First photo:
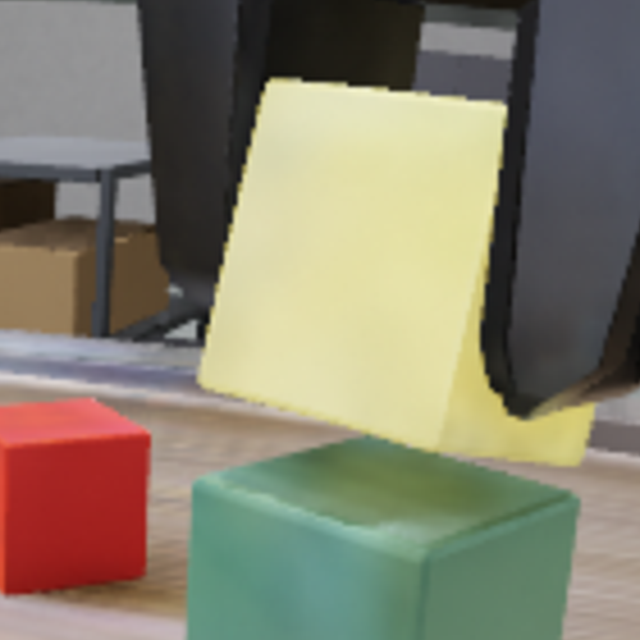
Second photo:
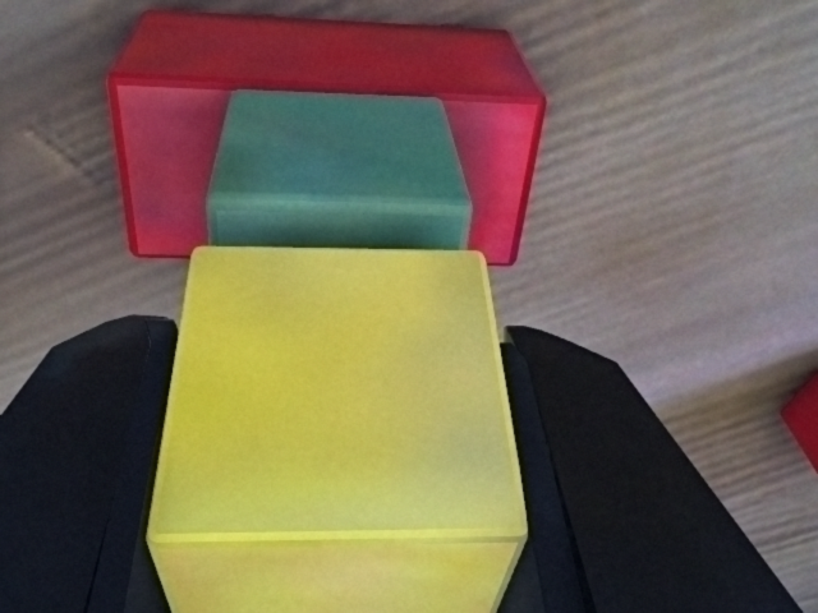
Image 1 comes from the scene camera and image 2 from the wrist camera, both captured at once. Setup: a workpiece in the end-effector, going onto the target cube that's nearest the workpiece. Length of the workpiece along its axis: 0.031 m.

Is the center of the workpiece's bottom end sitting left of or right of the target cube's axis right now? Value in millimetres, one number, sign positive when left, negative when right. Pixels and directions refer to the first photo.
0.3
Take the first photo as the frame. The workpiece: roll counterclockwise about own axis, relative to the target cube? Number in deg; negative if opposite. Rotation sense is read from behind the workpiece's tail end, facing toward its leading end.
1
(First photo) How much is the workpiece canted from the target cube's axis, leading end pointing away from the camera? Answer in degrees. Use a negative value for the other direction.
-10
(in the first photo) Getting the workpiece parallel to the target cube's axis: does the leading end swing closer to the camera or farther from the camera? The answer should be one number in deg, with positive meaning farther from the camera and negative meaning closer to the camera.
10
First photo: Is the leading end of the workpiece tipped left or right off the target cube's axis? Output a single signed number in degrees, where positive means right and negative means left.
-7
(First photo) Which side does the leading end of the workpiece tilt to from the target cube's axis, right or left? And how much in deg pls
left, 7°
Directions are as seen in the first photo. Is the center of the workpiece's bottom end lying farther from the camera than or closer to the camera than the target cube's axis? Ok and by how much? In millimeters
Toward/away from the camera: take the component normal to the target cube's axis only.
closer, 0.6 mm
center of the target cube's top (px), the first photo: [391, 482]
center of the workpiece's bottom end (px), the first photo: [394, 427]
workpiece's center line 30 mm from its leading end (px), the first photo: [461, 134]
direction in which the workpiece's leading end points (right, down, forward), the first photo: [-0.22, 0.96, 0.14]
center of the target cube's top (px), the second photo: [338, 310]
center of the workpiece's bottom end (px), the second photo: [338, 337]
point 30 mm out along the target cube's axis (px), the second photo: [343, 513]
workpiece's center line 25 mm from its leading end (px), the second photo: [338, 550]
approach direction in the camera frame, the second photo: [-0.08, -0.60, 0.80]
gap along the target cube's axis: 5.9 mm
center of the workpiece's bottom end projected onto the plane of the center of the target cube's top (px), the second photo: [337, 305]
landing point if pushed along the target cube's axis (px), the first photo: [388, 484]
